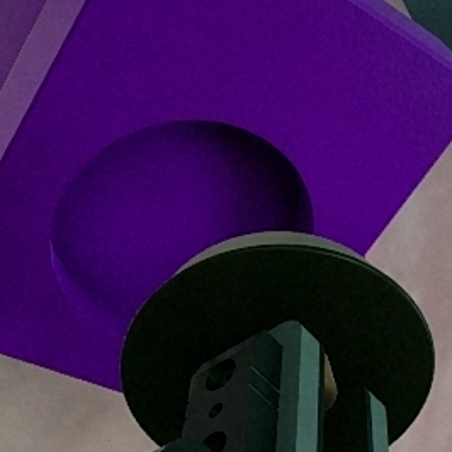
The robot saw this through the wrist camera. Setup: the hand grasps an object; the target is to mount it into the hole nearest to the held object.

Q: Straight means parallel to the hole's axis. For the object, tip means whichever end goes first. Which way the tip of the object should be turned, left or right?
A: It should be turned to the left.
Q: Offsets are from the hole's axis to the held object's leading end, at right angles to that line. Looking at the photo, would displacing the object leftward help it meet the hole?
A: Yes
